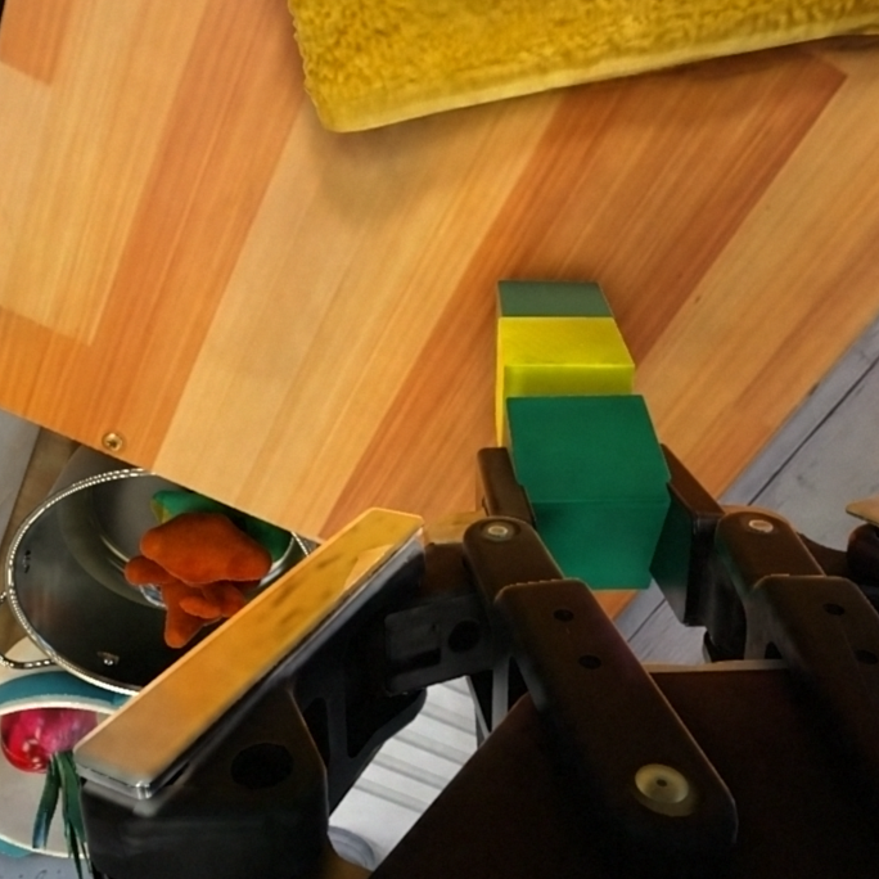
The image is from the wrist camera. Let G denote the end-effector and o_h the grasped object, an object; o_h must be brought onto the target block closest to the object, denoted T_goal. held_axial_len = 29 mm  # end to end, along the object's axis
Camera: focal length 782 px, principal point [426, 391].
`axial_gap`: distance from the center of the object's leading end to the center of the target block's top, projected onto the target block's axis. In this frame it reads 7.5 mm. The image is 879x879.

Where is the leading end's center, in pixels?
[566, 442]
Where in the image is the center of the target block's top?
[565, 423]
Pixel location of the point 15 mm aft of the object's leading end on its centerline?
[577, 494]
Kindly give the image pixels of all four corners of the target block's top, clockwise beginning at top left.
[503, 365], [636, 365], [623, 477], [499, 475]
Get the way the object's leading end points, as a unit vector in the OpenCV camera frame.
[-0.02, -0.67, 0.74]
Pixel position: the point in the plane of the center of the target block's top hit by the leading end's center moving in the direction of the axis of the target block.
[562, 425]
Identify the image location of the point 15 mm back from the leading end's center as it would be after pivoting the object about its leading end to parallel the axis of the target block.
[575, 480]
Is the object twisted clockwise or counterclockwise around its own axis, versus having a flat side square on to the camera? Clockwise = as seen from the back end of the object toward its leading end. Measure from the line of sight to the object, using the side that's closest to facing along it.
clockwise
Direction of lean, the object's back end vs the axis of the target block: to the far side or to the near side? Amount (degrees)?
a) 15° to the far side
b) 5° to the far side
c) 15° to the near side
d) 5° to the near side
a
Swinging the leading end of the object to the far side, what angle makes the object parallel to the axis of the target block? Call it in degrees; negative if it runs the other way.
15
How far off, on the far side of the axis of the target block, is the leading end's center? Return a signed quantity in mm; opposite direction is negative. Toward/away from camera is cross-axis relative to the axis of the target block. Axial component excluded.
0.5
